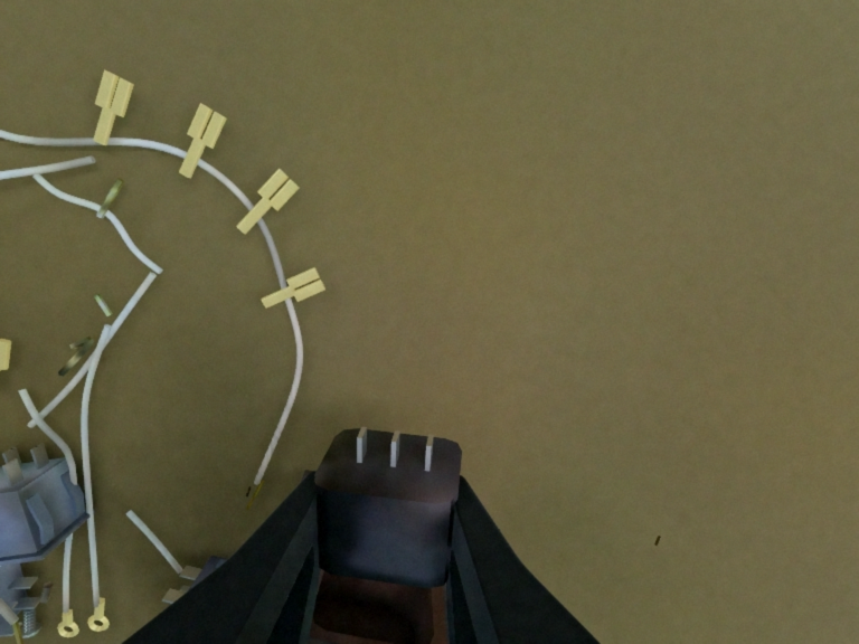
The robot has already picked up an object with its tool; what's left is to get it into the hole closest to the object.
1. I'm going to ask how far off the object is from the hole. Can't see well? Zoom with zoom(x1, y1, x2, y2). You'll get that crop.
zoom(190, 324, 510, 644)
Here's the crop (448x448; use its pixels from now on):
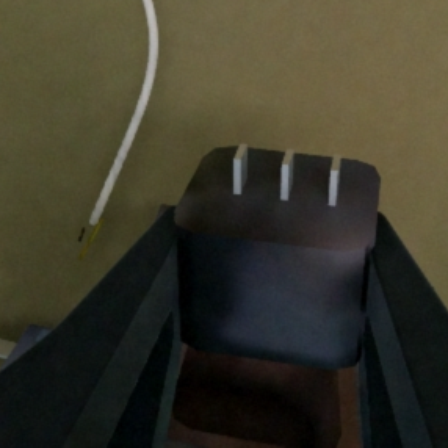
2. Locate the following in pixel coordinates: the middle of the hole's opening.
(259, 383)
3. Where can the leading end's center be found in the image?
(279, 303)
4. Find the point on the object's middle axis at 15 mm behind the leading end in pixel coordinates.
(281, 226)
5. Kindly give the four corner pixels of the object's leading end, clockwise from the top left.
(212, 246), (372, 267), (363, 374), (170, 346)
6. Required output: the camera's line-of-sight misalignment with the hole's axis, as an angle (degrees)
45°
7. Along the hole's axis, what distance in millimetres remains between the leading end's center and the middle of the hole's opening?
27.3 mm
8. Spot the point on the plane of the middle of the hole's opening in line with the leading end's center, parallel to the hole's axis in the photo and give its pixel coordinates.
(236, 433)
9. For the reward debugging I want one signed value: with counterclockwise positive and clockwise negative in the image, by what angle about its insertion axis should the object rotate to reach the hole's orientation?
9°
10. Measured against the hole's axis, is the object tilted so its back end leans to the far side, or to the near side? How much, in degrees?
near side, 8°
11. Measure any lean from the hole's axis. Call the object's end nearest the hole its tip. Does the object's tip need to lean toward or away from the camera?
It needs to lean toward the camera.
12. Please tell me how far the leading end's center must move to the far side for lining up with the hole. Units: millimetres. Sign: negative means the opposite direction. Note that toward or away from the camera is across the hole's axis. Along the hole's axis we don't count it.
11.5
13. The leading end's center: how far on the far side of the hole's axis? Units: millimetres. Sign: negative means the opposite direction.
-11.5
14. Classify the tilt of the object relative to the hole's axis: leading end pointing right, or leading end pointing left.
right
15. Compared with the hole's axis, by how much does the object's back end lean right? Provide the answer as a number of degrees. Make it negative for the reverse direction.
-13
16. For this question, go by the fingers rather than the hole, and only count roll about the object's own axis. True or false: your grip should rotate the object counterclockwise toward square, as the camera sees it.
True
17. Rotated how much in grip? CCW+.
-9°
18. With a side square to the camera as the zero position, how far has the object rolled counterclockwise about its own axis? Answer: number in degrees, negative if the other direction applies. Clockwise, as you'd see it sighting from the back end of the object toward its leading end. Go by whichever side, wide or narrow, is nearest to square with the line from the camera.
-10
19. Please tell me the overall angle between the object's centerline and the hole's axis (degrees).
15°
